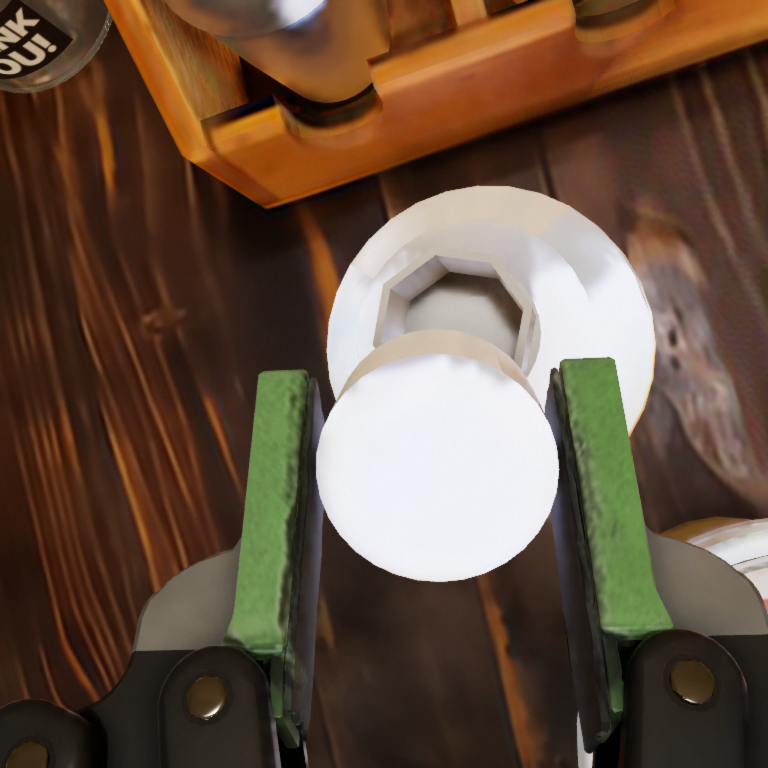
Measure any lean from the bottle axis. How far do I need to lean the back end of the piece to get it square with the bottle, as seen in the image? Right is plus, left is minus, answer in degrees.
-8°
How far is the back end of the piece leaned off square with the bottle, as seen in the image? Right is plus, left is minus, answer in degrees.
8°
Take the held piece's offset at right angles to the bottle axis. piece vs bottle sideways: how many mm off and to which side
1.3 mm, left
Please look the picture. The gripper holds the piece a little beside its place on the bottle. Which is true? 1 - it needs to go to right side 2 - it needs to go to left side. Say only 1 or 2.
1
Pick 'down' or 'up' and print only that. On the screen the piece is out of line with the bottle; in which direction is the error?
down
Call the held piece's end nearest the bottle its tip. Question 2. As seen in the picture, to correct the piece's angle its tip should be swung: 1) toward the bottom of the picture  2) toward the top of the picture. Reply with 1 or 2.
1
